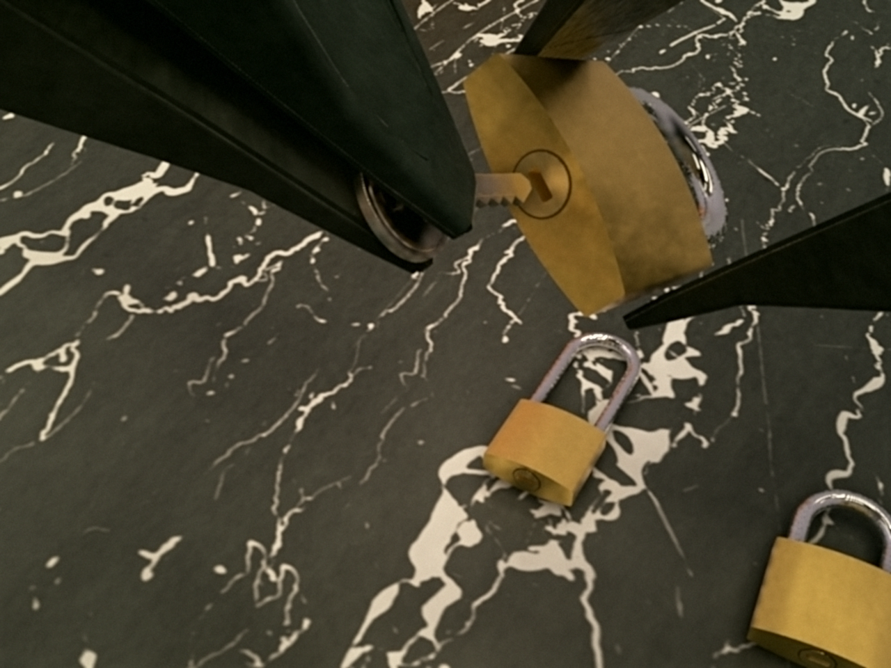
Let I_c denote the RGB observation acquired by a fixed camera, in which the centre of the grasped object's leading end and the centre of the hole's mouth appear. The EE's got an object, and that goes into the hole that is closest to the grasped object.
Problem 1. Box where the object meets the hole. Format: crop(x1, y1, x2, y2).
crop(450, 120, 570, 240)
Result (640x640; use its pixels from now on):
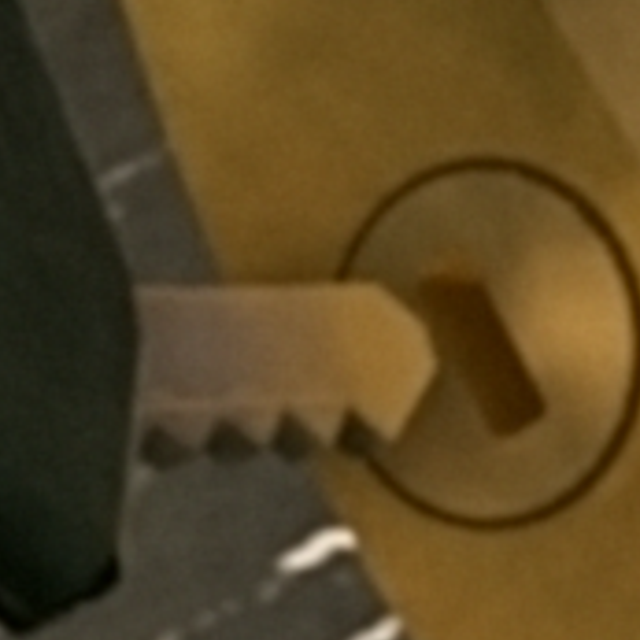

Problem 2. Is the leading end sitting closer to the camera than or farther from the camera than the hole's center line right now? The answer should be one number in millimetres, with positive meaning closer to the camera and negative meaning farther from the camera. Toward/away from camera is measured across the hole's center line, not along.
-1

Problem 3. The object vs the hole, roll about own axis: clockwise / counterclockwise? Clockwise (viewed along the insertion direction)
Clockwise

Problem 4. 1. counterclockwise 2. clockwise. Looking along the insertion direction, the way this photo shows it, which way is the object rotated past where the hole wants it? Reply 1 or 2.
2

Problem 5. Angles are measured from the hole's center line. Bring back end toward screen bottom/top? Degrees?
Toward screen bottom, 2.5°

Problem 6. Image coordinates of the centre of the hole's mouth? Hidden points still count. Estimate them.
(481, 345)

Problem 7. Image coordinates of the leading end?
(408, 351)

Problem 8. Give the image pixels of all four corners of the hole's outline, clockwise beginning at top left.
(409, 281), (462, 241), (554, 411), (500, 449)

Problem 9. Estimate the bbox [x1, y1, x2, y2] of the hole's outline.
[409, 241, 554, 449]

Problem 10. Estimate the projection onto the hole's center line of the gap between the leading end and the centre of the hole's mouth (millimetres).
4 mm

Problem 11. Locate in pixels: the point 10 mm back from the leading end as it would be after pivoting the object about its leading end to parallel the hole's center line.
(234, 375)

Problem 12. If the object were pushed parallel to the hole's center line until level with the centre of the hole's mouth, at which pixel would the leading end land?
(465, 343)
